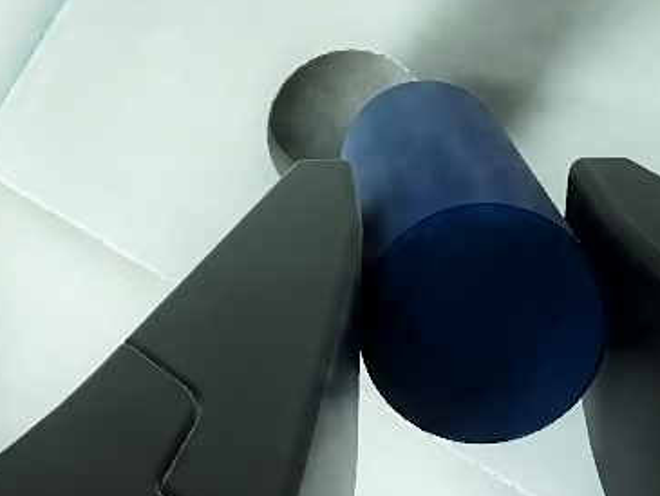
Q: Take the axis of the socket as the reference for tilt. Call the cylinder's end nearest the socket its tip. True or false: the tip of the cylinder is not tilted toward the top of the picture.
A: True

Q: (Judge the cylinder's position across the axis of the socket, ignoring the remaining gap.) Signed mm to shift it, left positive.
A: 6.5 mm

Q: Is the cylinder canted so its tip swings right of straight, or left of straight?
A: Right

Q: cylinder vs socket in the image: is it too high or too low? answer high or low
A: low
